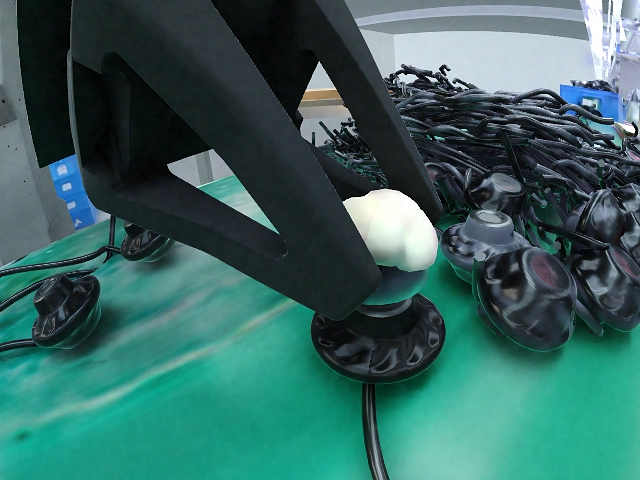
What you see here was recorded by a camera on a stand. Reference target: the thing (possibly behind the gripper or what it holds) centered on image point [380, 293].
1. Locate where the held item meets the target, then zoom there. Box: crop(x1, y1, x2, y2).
crop(260, 160, 550, 450)
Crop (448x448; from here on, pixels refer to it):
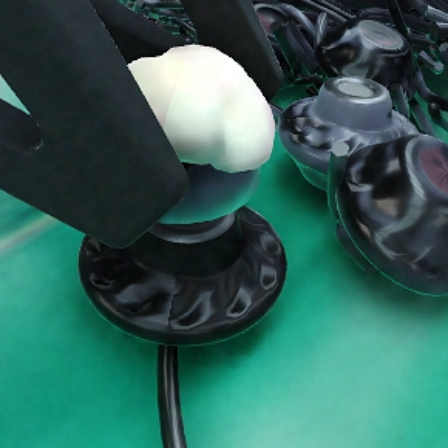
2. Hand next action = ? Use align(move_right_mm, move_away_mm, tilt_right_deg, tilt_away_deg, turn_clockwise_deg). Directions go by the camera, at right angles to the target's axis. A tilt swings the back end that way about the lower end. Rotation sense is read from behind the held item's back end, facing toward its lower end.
align(1.7, 8.3, 1, -1, 0)
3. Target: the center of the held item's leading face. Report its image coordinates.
(176, 170)
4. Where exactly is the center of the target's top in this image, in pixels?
(186, 206)
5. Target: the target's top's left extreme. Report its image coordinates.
(134, 204)
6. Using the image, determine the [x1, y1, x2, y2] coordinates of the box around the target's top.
[134, 177, 237, 241]
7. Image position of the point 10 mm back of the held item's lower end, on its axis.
(177, 110)
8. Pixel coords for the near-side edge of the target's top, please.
(184, 241)
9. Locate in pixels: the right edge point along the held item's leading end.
(259, 172)
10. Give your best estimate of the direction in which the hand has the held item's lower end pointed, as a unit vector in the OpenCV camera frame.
[0.08, 0.88, 0.46]
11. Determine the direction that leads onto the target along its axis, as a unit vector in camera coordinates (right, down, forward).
[0.06, 0.88, 0.47]
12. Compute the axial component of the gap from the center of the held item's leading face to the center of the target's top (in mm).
13.4
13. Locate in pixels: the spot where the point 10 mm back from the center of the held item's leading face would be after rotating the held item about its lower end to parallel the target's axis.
(178, 111)
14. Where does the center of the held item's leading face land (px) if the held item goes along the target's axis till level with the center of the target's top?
(174, 237)
